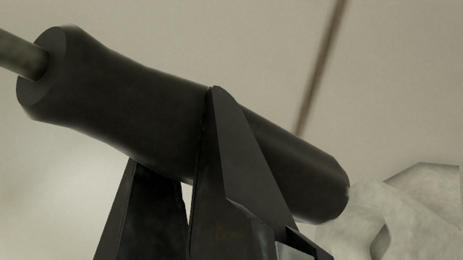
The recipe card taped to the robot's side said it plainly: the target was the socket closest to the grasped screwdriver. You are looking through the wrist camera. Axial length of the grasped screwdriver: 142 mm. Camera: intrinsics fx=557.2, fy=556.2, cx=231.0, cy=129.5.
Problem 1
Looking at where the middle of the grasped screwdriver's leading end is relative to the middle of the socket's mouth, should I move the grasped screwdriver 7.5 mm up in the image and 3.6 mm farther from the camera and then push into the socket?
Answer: No. That move goes the wrong way. Tilt the grasped screwdriver's back end 6.3° farther from the camera, pivoting on its leading end. Shift the grasped screwdriver 7.5 mm down in the image and 3.6 mm farther from the camera. Then guide it straight in.
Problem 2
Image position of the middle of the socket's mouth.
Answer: (357,237)
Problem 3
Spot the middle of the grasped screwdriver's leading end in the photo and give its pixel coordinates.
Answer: (323,194)
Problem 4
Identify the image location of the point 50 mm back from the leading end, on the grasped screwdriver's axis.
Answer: (182,129)
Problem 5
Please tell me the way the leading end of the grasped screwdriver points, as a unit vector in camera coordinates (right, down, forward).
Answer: [0.65, 0.32, 0.69]
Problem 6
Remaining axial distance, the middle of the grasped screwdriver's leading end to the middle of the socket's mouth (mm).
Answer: 23.7 mm
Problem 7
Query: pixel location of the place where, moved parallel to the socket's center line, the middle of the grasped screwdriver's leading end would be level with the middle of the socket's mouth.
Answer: (377,215)
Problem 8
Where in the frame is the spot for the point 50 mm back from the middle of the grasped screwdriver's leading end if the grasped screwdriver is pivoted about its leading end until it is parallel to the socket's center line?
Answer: (164,128)
